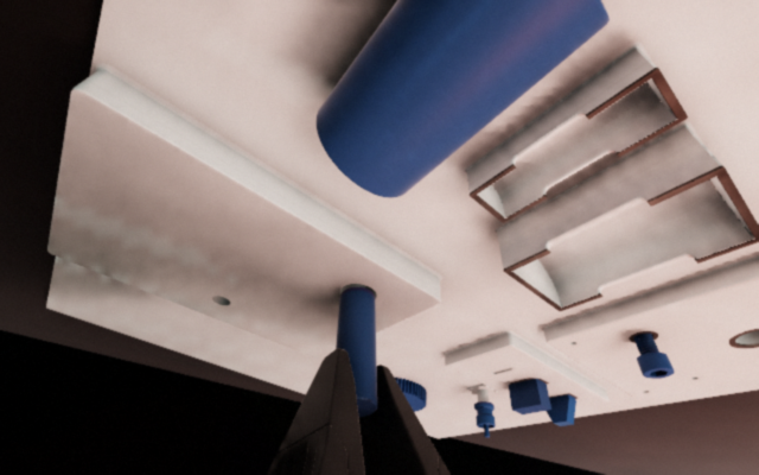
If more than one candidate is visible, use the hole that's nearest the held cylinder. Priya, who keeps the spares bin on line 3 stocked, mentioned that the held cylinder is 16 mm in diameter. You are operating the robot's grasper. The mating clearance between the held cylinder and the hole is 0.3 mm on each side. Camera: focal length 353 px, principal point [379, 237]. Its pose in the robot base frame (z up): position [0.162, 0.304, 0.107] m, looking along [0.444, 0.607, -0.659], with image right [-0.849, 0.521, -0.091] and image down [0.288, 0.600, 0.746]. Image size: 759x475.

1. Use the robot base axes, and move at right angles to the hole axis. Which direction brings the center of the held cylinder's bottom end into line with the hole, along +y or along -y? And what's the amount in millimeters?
1.6 mm +y

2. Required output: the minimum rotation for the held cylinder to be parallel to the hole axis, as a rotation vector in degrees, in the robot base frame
[-3, 9, 0]

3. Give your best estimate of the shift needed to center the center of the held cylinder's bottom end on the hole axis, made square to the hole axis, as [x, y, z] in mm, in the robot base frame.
[1.1, 1.6, 0.0]

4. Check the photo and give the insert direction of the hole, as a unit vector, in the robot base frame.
[0.00, 0.00, -1.00]

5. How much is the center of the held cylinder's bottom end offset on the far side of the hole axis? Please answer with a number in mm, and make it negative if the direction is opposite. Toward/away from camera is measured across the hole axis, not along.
-1.9

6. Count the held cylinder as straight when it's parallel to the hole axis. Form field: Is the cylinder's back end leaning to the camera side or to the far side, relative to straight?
The back end leans 8° to the camera side.

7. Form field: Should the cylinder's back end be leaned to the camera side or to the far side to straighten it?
The back end should be leaned 8° to the far side.
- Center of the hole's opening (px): [358, 294]
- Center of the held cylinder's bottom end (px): [357, 297]
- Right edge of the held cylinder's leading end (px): [375, 298]
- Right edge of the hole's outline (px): [376, 297]
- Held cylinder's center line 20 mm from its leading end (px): [356, 336]
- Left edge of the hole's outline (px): [340, 291]
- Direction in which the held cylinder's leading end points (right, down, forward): [-0.03, -0.66, 0.75]
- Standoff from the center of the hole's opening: 3.0 mm
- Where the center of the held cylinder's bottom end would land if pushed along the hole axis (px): [358, 292]
